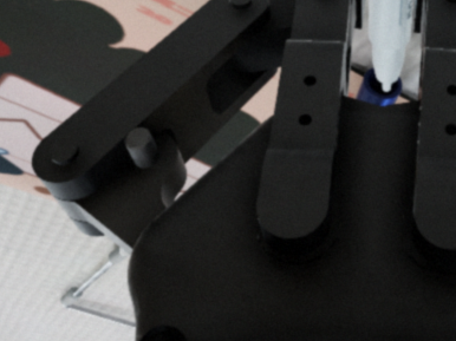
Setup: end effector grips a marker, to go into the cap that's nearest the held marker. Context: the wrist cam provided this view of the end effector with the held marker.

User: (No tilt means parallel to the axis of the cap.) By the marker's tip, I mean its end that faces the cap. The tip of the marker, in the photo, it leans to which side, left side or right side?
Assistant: right
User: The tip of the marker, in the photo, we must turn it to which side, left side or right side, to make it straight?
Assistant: left
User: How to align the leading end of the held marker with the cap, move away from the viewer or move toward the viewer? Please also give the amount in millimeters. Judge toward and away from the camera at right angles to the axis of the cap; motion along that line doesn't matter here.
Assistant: away, 8.1 mm
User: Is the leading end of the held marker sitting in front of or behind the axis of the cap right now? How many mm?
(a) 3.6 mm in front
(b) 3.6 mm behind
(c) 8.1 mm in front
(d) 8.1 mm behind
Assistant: c
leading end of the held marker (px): (386, 88)
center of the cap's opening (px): (383, 82)
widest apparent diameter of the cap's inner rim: 32 px
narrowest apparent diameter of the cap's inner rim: 24 px
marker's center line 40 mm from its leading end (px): (391, 4)
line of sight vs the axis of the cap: 39.1°
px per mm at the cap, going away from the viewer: 2.1
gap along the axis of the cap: 7.4 mm
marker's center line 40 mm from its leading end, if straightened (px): (420, 14)
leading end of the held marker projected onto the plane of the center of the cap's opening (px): (381, 100)
